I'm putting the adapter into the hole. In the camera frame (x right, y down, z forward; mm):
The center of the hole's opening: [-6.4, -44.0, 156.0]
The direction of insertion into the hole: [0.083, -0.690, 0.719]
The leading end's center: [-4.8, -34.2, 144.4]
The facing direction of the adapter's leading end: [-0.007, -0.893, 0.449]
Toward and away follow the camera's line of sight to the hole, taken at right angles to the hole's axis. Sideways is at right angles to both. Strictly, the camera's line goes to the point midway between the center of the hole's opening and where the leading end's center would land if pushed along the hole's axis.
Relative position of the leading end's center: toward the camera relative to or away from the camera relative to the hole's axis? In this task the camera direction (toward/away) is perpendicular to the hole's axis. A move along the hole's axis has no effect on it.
Toward
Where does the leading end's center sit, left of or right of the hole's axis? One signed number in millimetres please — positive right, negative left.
2.6
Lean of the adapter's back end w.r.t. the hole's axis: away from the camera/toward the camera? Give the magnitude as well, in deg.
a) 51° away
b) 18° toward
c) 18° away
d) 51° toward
c
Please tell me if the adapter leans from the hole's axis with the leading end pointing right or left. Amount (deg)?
Left, 9°
